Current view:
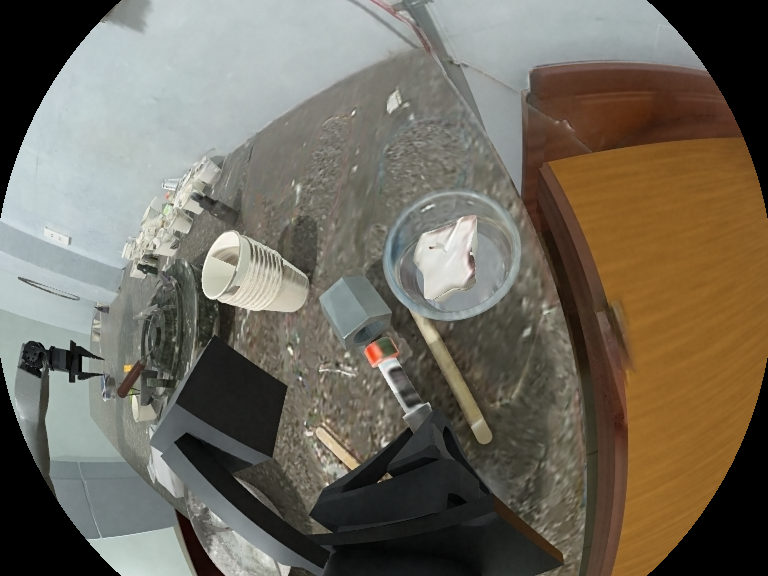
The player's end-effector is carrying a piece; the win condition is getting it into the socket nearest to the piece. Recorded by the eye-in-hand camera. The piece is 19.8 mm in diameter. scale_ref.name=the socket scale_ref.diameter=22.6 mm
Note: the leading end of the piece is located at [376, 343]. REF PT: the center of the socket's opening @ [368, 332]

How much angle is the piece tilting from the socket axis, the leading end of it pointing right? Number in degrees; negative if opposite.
4
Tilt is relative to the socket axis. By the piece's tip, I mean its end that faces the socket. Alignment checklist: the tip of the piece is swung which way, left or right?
right
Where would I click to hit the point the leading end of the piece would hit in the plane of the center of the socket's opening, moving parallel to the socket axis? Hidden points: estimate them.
[371, 335]
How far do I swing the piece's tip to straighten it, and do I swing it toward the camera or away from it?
5°, away from the camera
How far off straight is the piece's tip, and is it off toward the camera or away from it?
5°, toward the camera
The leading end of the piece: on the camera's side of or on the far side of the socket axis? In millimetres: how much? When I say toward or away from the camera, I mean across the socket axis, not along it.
Far side, 8.0 mm
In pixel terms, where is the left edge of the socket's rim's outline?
[353, 342]
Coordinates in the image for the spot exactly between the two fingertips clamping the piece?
[428, 424]
